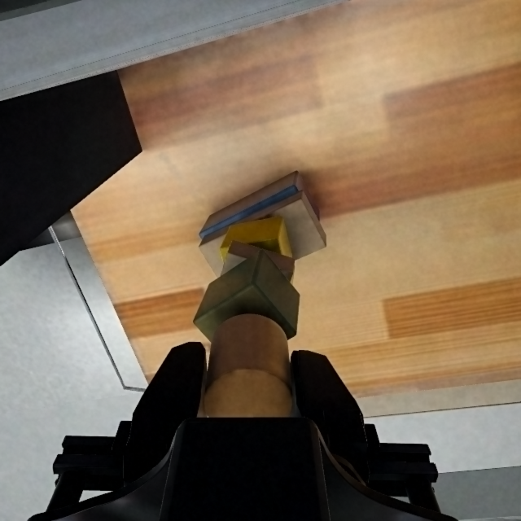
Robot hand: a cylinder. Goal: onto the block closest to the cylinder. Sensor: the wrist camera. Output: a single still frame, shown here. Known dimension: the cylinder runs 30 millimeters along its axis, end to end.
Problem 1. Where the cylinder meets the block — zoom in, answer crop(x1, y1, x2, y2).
crop(150, 220, 360, 430)
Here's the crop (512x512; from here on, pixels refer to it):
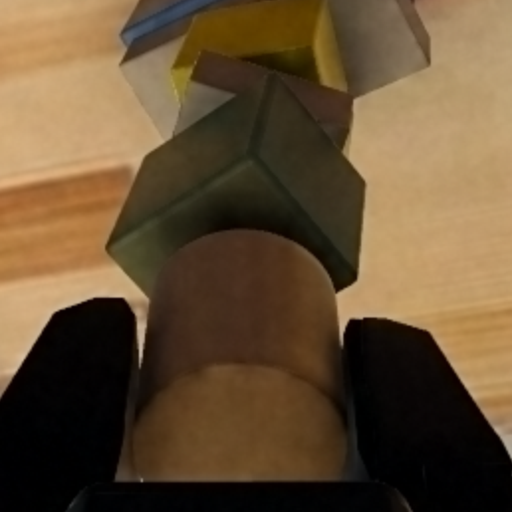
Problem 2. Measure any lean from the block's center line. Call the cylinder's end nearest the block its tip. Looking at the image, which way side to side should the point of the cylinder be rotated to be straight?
Right
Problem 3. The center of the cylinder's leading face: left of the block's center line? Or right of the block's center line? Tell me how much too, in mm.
right, 3.4 mm
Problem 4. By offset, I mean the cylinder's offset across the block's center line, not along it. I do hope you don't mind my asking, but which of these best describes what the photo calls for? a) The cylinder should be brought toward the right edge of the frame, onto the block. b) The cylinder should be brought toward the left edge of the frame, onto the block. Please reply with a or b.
b
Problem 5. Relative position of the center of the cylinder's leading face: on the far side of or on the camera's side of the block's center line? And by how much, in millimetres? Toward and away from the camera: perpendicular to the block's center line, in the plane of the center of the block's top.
far side, 1.6 mm
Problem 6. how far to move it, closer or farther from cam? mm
closer, 1.6 mm
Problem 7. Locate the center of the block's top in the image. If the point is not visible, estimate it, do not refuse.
[229, 266]
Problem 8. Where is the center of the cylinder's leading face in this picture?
[243, 306]
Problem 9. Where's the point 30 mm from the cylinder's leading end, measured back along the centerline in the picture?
[240, 446]
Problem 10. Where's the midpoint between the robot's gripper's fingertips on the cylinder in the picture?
[242, 366]
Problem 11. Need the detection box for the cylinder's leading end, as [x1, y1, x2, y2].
[149, 227, 336, 380]
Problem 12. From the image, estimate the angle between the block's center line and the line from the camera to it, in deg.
35 degrees
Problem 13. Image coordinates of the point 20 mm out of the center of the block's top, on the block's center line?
[209, 346]
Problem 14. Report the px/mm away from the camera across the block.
5.4
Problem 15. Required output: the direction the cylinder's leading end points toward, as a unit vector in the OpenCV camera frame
[-0.01, -0.45, 0.89]
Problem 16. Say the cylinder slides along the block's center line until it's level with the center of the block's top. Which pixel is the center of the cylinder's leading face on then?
[249, 280]
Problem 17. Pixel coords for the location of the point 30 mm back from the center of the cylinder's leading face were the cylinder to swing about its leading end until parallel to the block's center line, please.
[212, 443]
